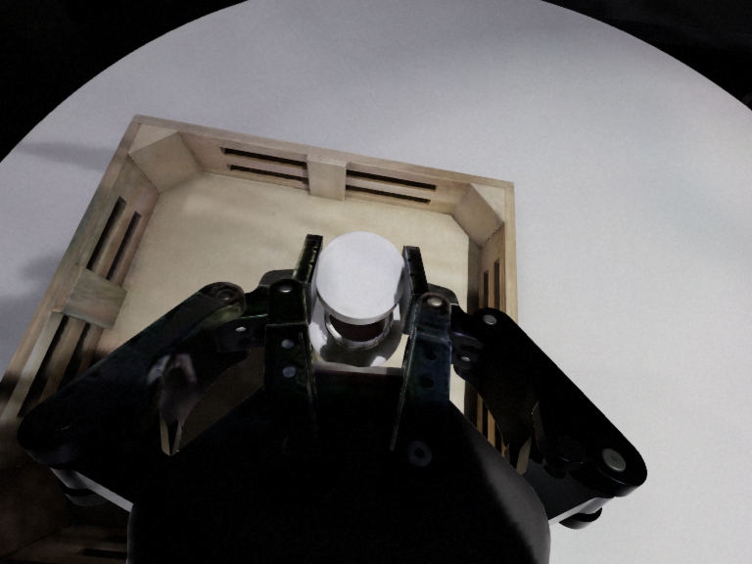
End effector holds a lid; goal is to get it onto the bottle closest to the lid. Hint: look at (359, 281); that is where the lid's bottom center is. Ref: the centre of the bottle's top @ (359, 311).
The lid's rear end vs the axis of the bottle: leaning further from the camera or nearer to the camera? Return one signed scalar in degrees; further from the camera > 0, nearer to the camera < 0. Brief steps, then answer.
Bottom at (359, 281)
10 mm back along its center line: (361, 273)
If it were straight, that would be at (361, 273)
The difference has a component of 0.7 px nearer to the camera
At about 2.18 px/mm, that's 0.7 / 2.18 = 0.3 mm
Its rear end leans asin(0.3 / 10) = 2° that way, so its bottom points further from the camera
Final answer: -2

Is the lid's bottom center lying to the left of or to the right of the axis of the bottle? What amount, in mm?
left, 3.2 mm

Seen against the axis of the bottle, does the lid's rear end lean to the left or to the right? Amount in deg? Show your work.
Bottom at (359, 281)
10 mm back along its center line: (361, 273)
If it were straight, that would be at (361, 273)
The difference has a component of 0.0 px to the left
At about 2.35 px/mm, that's 0.0 / 2.35 = 0.0 mm
Its rear end leans asin(0.0 / 10) = 0° that way
Final answer: 0°

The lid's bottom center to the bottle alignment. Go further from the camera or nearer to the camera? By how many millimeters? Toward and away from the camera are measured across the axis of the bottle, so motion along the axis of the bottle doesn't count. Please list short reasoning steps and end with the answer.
Bottom at (359, 281), bottle at (359, 311)
Gap along the axis ≈ 23.1 mm
Pushed straight on, it lands at (356, 296)
Its miss has a component of 13.6 px further from the camera
Scale that way ≈ 1.86 px/mm
Offset = 13.6 / 1.86 = 7.3 mm
Final answer: nearer, 7.3 mm

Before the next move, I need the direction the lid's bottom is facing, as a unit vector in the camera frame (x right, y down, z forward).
[-0.11, 0.31, 0.94]
